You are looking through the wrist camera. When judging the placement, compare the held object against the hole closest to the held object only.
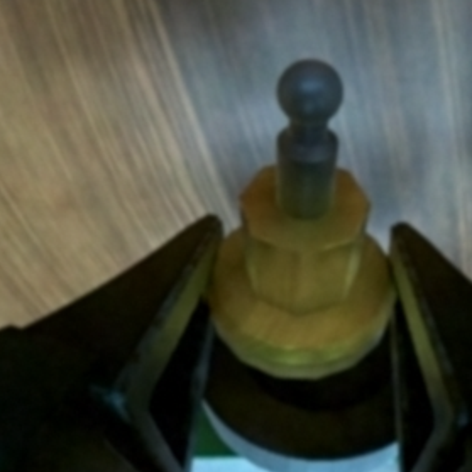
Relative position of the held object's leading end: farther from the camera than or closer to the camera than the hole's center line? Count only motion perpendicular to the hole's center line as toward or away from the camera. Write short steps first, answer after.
Leading end at (300, 298), hole at (321, 344)
Gap along the axis ≈ 26.8 mm
Pushed straight in, it lands at (298, 356)
Its miss has a component of 12.5 px closer to the camera
Scale that way ≈ 3.05 px/mm
Offset = 12.5 / 3.05 = 4.1 mm
Final answer: Closer
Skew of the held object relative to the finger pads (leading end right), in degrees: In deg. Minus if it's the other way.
-1
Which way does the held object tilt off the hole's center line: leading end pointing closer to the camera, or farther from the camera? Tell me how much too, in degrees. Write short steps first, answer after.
Leading end at (300, 298)
50 mm back along its center line: (308, 124)
If it were straight, that would be at (306, 97)
The difference has a component of 24.0 px closer to the camera
At about 3.24 px/mm, that's 24.0 / 3.24 = 7.4 mm
Its tail end leans asin(7.4 / 50) = 9° that way, so its leading end points farther from the camera
Final answer: Farther, 9 deg
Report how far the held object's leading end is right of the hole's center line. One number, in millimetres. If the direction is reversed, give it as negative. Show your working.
Leading end at (300, 298), hole at (321, 344)
Gap along the axis ≈ 26.8 mm
Pushed straight in, it lands at (298, 356)
Its miss has a component of 22.0 px left
Scale that way ≈ 3.89 px/mm
Offset = 22.0 / 3.89 = 5.7 mm
Final answer: -5.7
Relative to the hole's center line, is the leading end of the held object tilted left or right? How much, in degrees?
Left, 1 deg
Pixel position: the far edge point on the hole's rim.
(323, 287)
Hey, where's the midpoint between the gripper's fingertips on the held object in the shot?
(303, 241)
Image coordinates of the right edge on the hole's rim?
(400, 344)
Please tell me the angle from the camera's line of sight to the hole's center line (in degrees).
31 deg
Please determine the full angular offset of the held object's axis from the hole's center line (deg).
9 deg
